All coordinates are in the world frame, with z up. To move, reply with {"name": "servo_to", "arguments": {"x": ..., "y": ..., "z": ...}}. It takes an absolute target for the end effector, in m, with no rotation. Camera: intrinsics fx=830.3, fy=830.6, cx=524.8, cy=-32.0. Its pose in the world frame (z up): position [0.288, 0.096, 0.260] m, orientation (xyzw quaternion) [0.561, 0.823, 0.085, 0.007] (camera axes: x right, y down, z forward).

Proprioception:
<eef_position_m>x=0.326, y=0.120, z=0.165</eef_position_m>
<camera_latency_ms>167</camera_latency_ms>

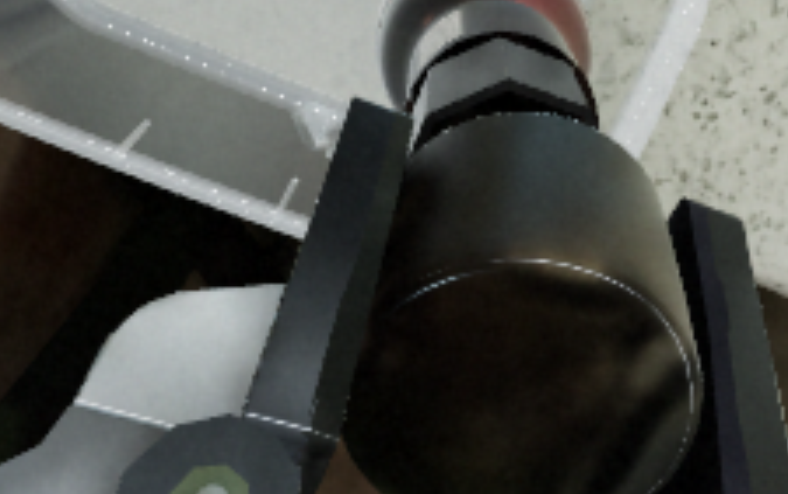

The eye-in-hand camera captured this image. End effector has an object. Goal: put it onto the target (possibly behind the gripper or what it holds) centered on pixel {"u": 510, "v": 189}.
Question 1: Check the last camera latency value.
167 ms
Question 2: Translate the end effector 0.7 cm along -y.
{"name": "servo_to", "arguments": {"x": 0.326, "y": 0.113, "z": 0.165}}
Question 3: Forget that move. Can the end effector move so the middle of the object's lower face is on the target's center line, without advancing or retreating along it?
{"name": "servo_to", "arguments": {"x": 0.323, "y": 0.118, "z": 0.165}}
